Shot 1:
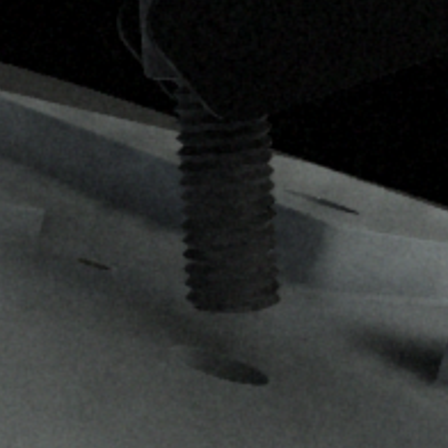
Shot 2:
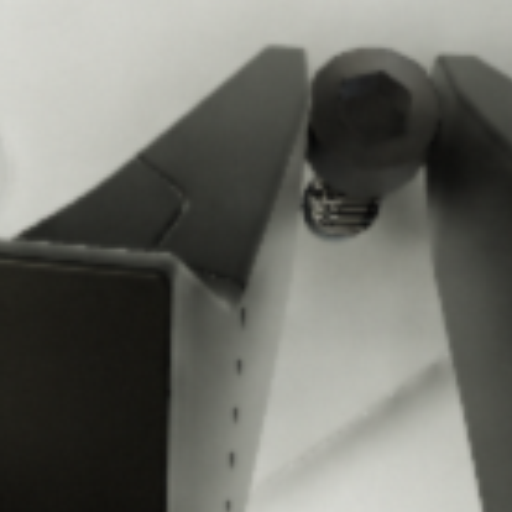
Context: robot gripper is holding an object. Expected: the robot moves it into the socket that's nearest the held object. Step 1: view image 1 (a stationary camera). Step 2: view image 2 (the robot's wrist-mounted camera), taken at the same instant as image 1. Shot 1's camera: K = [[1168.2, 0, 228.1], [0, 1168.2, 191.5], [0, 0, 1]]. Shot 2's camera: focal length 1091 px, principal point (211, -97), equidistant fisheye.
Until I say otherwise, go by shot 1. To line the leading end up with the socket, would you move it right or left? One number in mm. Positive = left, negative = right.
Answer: -1

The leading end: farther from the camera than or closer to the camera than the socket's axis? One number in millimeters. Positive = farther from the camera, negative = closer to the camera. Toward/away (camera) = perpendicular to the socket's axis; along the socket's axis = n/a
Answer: 0
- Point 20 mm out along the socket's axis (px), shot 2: (352, 212)
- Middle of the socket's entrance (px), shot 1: (219, 363)
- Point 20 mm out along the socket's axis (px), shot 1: (288, 148)
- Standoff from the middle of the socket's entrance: 6 mm

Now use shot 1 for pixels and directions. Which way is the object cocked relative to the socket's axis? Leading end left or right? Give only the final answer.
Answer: Right

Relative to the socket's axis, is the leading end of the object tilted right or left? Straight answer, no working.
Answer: Right
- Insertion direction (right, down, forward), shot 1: [-0.30, 0.95, 0.09]
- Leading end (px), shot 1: (233, 301)
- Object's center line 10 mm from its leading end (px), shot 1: (227, 189)
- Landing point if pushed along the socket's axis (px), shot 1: (213, 362)

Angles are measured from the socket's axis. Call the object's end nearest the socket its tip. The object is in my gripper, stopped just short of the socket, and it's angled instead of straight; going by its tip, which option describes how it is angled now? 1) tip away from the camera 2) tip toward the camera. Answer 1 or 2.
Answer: 1
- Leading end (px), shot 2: (344, 202)
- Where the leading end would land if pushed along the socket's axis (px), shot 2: (340, 201)
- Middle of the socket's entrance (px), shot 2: (339, 205)

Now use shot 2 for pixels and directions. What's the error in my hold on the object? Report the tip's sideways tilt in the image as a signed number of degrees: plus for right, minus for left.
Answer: -2°
